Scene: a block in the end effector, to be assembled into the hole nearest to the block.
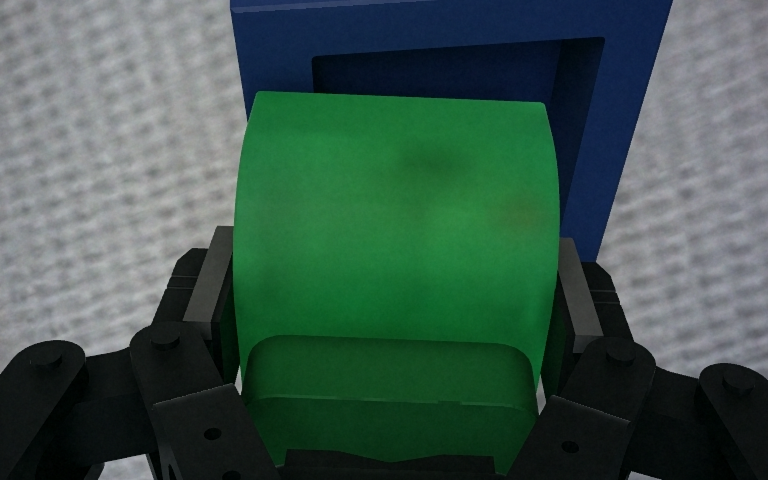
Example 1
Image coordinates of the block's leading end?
(394,213)
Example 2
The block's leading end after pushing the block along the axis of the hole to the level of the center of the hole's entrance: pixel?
(388,172)
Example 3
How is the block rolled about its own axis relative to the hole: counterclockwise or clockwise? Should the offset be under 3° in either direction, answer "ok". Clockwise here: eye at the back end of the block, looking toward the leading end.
ok
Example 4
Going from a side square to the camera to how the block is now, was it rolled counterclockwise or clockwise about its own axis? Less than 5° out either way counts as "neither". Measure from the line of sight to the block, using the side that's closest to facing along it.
neither
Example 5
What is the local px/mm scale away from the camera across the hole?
2.9
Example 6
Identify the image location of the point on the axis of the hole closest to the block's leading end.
(460,194)
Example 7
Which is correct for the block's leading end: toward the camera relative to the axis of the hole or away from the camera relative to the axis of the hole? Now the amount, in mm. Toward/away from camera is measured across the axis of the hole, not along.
away, 2.2 mm
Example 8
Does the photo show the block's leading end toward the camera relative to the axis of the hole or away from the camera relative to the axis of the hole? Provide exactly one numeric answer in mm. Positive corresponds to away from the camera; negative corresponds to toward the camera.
2.2
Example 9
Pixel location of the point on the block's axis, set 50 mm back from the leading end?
(390,369)
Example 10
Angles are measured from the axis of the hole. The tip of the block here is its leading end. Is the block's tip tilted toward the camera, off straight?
No.
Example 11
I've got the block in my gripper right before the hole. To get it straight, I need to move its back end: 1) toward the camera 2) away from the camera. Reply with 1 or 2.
2
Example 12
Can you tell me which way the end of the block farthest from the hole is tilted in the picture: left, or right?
Left
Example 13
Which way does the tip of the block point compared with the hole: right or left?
Right
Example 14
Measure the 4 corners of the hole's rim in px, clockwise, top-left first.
(311,56), (606,36), (560,229), (325,248)
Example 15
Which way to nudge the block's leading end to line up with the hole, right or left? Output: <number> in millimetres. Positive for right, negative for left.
15.9
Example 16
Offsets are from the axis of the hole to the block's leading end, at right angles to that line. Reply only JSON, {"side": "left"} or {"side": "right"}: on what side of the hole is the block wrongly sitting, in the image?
{"side": "left"}
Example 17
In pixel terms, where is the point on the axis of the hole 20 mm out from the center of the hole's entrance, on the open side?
(465,215)
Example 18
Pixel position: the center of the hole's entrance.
(451,153)
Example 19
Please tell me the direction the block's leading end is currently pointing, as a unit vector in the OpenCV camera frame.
[0.02, -0.61, 0.79]
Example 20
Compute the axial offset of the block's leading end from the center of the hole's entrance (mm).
13.6 mm
